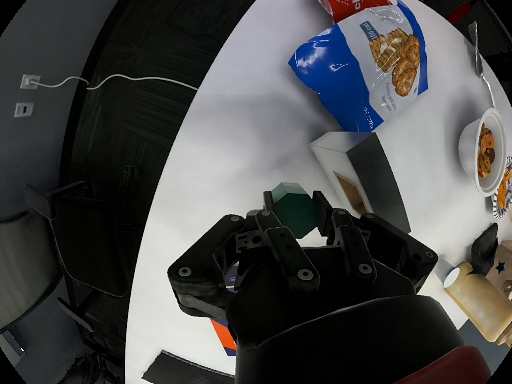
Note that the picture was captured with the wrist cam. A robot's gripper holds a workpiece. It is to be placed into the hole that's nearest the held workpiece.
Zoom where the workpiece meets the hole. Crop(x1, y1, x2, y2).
crop(220, 100, 410, 290)
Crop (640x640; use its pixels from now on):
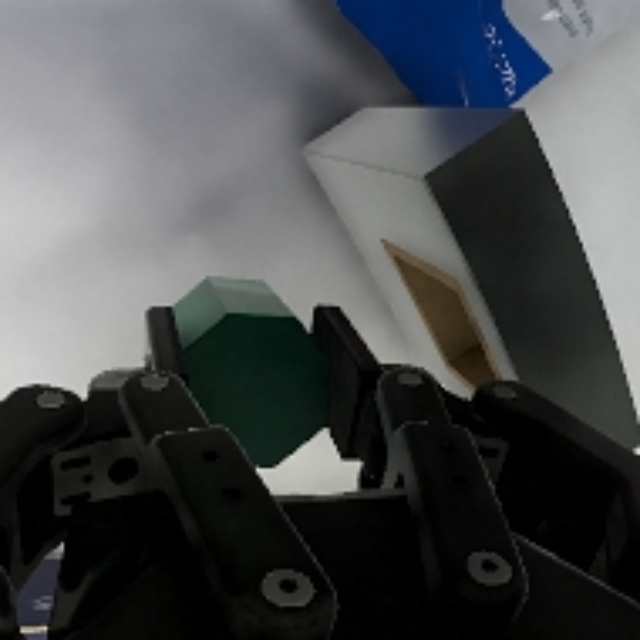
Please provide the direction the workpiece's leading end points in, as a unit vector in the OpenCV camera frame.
[0.75, -0.64, -0.17]
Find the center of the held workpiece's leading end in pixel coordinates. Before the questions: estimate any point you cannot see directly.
[296, 319]
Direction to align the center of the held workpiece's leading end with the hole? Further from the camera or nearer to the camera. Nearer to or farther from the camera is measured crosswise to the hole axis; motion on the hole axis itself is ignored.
further
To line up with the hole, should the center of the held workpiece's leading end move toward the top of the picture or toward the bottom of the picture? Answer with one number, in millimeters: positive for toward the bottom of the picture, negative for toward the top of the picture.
25.5
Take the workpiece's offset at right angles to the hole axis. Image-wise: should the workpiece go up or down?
Down
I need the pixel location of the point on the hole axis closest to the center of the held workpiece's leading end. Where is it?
[345, 403]
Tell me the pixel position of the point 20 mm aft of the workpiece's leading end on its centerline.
[234, 370]
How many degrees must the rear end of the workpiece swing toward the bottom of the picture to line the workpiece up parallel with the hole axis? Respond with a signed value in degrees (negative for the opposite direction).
-7
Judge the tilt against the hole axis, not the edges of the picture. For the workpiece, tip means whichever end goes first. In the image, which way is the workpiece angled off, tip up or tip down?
Tip up
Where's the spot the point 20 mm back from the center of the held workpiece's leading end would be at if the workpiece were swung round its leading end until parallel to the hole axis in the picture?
[228, 362]
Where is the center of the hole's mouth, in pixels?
[451, 333]
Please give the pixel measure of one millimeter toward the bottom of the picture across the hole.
3.6
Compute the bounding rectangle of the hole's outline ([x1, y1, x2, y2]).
[391, 252, 515, 423]
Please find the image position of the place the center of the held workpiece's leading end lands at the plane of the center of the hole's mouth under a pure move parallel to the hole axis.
[414, 241]
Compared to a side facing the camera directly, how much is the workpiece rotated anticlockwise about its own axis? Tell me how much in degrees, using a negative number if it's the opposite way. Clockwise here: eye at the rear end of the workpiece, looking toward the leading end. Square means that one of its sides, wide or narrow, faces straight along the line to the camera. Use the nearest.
-21
